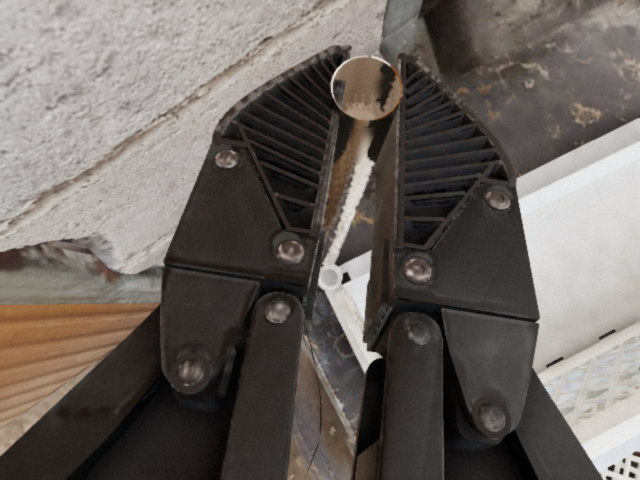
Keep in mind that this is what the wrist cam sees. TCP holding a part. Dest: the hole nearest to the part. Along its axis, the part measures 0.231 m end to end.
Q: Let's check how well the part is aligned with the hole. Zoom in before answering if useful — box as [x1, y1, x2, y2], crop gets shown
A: [260, 220, 360, 320]
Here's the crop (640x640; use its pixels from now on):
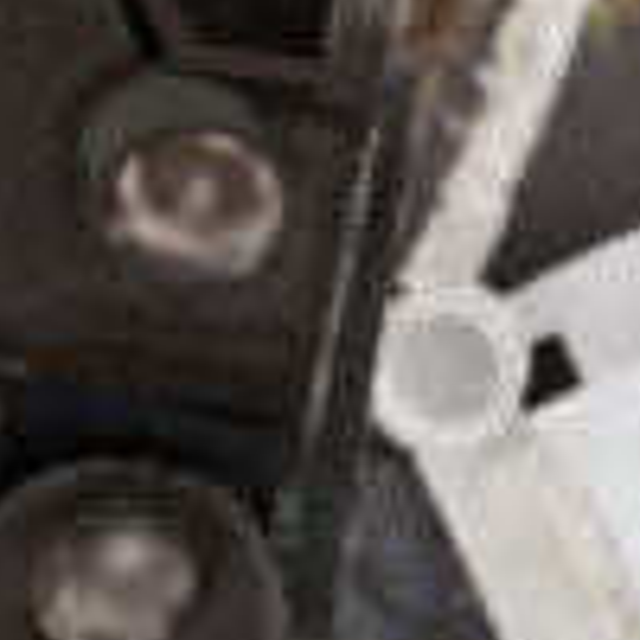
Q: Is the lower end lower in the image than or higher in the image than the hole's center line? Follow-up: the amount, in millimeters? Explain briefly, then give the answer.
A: Lower end at (431, 228), hole at (449, 358)
Gap along the axis ≈ 25.9 mm
Pushed straight in, it lands at (425, 252)
Its miss has a component of 106.5 px toward the top of the picture
Scale that way ≈ 7.8 px/mm
Offset = 106.5 / 7.8 = 13.7 mm
=> 13.7 mm higher
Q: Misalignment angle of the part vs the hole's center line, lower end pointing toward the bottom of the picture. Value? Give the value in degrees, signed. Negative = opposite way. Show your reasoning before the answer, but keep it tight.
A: Lower end at (431, 228)
50 mm back along its center line: (450, 150)
If it were straight, that would be at (448, 168)
The difference has a component of 17.7 px toward the top of the picture
At about 9.88 px/mm, that's 17.7 / 9.88 = 1.8 mm
Its back end leans asin(1.8 / 50) = 2° that way, so its lower end points toward the bottom of the picture
=> +2
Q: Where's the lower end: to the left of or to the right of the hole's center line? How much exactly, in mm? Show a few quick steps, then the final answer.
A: Lower end at (431, 228), hole at (449, 358)
Gap along the axis ≈ 25.9 mm
Pushed straight in, it lands at (425, 252)
Its miss has a component of 23.9 px to the left
Scale that way ≈ 7.81 px/mm
Offset = 23.9 / 7.81 = 3.1 mm
=> 3.1 mm left
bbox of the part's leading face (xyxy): [366, 163, 497, 293]
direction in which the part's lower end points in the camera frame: [-0.02, 0.19, 0.98]
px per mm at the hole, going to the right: 7.8
